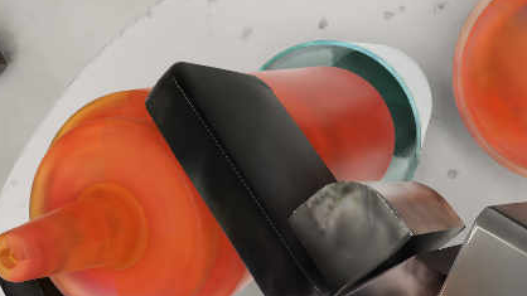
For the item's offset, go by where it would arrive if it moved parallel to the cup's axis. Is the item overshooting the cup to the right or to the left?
right
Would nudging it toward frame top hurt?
Yes
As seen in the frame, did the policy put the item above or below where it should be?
Above
